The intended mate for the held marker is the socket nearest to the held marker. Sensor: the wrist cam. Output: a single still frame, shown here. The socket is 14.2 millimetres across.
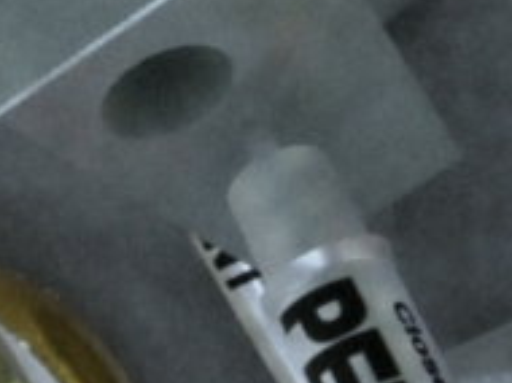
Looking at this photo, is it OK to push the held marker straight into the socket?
No. Swing the held marker's tail end 4.9 deg farther from the camera, pivoting on its leading end. Move the held marker 6.0 mm left and 9.1 mm closer to the camera. Then push it straight in.
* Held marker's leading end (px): (248, 122)
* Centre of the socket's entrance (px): (168, 93)
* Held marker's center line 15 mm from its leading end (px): (303, 231)
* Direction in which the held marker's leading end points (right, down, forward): [-0.41, -0.76, 0.49]
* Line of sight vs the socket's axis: 56.7 deg
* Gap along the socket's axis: 1.9 mm
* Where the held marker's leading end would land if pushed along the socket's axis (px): (241, 108)
